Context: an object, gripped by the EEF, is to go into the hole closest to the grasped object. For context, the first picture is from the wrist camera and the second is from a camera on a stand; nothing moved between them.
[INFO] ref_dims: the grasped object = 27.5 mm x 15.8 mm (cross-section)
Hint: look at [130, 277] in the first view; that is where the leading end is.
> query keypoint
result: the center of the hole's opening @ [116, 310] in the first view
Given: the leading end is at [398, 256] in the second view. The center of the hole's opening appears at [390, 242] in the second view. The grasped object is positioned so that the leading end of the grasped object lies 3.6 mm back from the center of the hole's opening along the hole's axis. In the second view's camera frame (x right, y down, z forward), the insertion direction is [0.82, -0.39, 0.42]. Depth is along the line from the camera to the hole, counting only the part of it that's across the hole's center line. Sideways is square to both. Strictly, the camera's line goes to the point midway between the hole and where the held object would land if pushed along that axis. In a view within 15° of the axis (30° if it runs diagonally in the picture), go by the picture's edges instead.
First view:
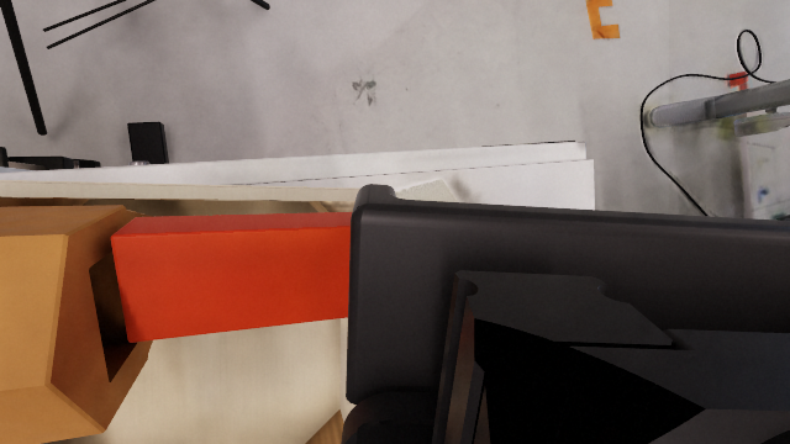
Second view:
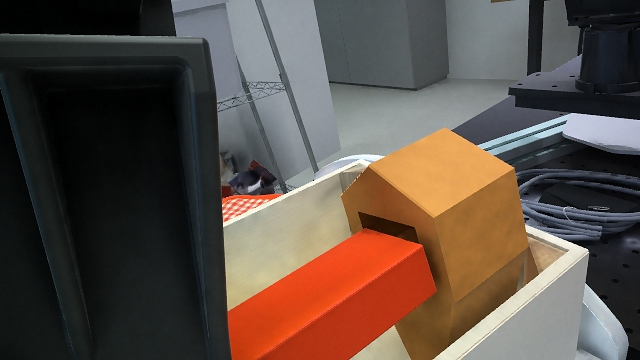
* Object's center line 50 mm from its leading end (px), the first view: [332, 264]
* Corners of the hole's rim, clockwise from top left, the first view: [88, 268], [122, 243], [137, 342], [109, 384]
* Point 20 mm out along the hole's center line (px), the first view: [205, 302]
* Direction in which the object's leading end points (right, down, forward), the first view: [-0.95, 0.03, -0.31]
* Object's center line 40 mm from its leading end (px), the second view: [289, 331]
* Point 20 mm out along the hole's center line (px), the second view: [341, 271]
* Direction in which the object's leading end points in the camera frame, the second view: [0.81, -0.41, 0.41]
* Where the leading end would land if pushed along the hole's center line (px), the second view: [407, 251]
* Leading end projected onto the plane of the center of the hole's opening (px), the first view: [114, 279]

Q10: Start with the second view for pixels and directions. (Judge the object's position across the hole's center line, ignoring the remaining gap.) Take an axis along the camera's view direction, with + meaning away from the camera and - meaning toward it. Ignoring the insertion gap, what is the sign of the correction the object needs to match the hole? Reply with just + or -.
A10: +

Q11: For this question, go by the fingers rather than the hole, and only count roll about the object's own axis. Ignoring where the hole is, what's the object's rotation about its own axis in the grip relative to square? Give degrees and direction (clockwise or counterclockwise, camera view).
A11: 3° clockwise

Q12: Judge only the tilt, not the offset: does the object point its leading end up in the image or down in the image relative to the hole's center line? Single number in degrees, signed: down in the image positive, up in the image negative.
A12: -1

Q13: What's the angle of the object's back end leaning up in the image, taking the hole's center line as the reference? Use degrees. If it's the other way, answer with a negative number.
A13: -1
